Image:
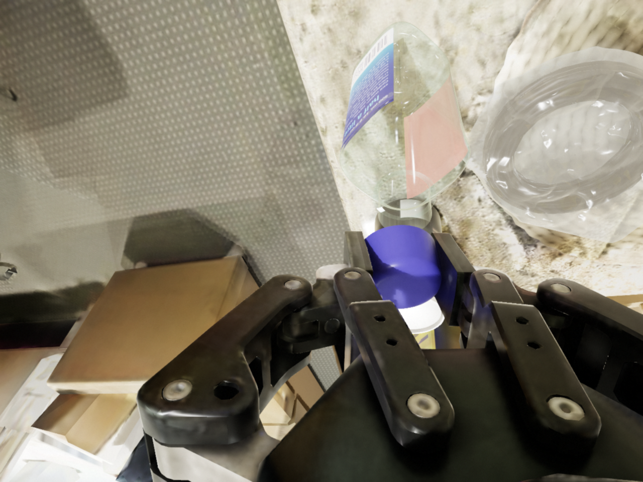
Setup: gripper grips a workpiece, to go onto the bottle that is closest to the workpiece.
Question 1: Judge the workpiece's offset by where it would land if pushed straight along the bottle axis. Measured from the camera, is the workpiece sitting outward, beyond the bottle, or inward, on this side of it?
Inward

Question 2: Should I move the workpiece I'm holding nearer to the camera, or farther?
I should move it farther.

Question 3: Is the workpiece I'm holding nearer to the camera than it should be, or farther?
It's nearer than it should be.

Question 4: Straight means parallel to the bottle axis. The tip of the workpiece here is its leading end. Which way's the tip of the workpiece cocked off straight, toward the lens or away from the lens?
Toward

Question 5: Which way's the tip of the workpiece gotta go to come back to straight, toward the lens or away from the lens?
Away

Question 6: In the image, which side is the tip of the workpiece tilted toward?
Left

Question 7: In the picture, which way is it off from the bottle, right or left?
left

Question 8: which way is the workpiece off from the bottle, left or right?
left

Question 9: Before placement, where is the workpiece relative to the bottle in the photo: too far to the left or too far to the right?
It's too far to the left.
